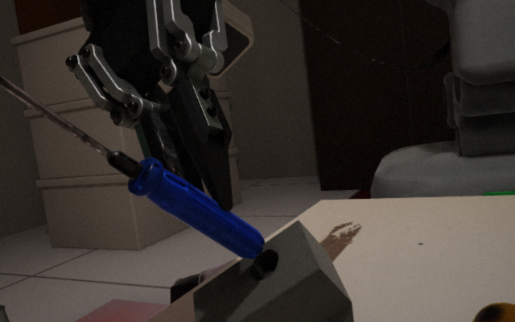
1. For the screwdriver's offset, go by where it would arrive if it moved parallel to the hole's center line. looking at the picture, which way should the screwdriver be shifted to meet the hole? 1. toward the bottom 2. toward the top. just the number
1
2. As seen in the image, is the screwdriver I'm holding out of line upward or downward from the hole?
upward
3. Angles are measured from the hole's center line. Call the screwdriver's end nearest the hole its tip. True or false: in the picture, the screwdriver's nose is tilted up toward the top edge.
True
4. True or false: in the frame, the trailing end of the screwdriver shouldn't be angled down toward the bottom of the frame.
True
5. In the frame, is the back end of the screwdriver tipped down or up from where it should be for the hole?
down
